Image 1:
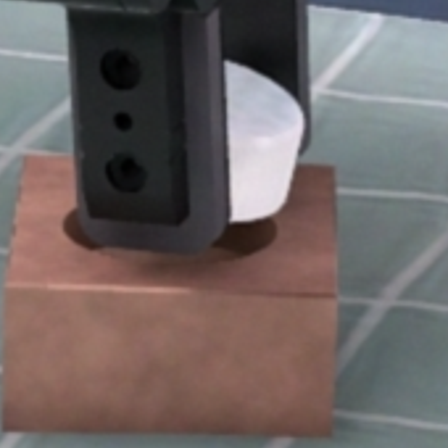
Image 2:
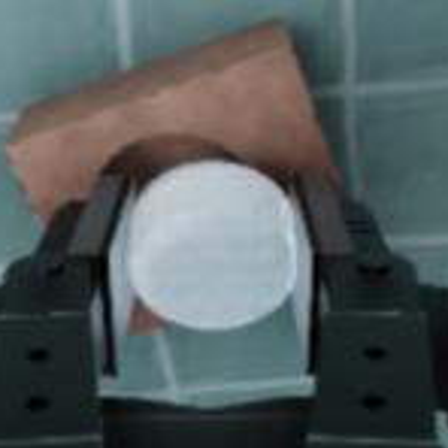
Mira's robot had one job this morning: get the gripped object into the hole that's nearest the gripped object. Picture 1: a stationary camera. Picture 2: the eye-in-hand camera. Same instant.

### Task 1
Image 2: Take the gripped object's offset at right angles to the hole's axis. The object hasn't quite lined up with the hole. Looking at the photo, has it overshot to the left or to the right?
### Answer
It has overshot to the right.
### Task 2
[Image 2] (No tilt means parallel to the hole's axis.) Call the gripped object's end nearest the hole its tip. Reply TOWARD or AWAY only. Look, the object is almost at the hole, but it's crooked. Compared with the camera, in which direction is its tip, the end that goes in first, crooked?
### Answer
TOWARD
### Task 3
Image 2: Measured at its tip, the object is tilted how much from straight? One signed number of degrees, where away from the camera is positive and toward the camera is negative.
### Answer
-13°
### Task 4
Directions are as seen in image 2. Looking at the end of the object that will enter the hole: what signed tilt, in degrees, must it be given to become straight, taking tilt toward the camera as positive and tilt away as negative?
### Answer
-13°
